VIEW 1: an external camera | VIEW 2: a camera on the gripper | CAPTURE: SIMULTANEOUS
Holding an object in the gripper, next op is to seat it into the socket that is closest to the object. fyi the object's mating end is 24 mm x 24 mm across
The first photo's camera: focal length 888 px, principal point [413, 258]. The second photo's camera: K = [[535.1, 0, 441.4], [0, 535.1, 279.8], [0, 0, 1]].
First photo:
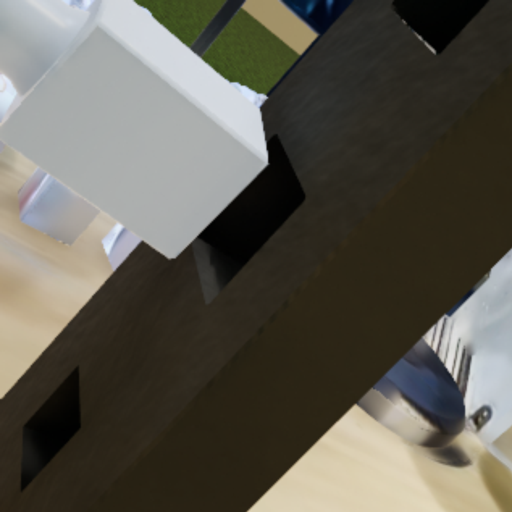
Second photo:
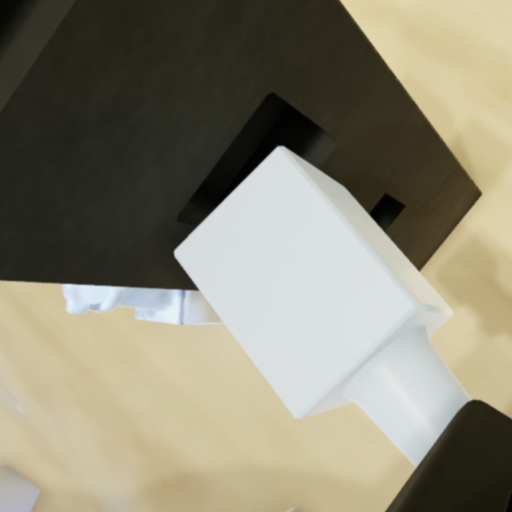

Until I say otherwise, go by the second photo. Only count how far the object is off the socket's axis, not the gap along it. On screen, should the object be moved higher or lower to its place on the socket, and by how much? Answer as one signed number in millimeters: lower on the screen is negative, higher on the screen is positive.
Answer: +5.0 mm

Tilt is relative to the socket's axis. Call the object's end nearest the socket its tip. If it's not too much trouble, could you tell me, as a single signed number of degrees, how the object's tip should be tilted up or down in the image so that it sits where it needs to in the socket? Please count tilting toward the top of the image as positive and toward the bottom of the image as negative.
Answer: -7.7°

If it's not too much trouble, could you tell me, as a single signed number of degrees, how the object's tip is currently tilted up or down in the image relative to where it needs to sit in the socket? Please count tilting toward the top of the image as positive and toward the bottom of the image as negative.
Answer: +7.7°

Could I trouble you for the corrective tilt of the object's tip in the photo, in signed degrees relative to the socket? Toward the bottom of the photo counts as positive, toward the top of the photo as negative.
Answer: +7.7°

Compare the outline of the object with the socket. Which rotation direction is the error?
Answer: Clockwise

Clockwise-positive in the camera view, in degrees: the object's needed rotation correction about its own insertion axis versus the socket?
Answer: -2.1°

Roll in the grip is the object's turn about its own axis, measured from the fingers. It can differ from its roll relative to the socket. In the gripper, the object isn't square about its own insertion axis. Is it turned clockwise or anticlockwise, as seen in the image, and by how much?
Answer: clockwise, 21.7°

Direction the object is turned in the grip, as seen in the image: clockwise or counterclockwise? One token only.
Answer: clockwise
